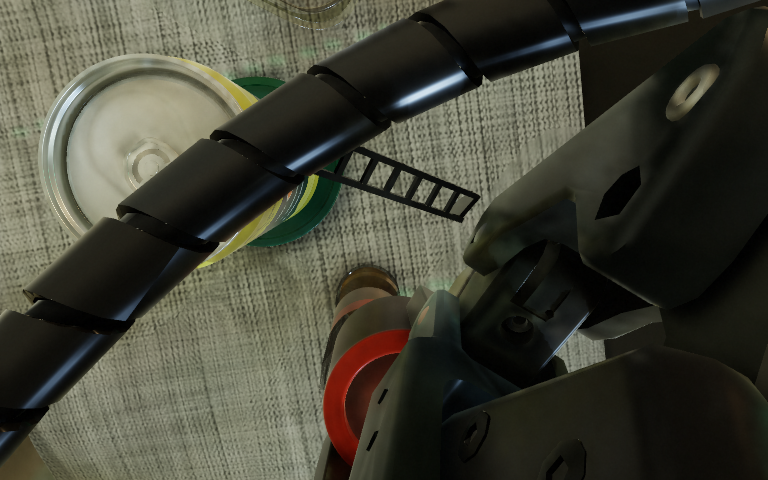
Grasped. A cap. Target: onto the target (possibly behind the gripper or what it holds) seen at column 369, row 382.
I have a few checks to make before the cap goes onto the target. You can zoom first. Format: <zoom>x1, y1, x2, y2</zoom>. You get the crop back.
<zoom>270, 150, 600, 480</zoom>
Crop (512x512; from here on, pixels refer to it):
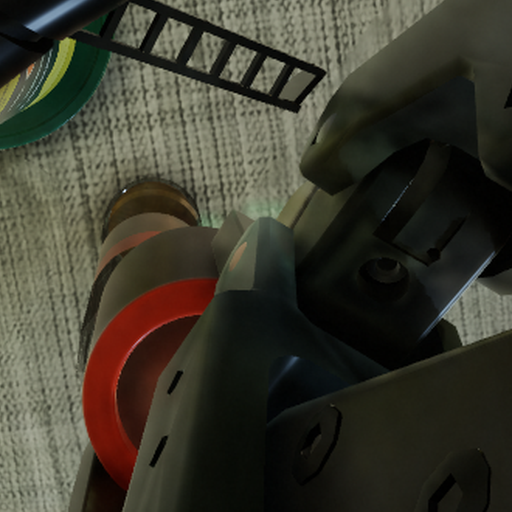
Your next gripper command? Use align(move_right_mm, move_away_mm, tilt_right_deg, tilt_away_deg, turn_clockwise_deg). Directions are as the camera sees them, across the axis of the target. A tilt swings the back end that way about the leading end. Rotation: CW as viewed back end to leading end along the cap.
align(-9.3, 12.3, 1, 4, 0)
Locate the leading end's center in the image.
(197, 323)
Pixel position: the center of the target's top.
(153, 360)
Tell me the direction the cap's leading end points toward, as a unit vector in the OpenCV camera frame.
[0.00, -0.07, 1.00]
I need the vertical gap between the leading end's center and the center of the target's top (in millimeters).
12.6 mm
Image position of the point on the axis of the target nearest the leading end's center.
(153, 386)
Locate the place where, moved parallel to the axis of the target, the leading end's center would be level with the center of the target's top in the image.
(194, 302)
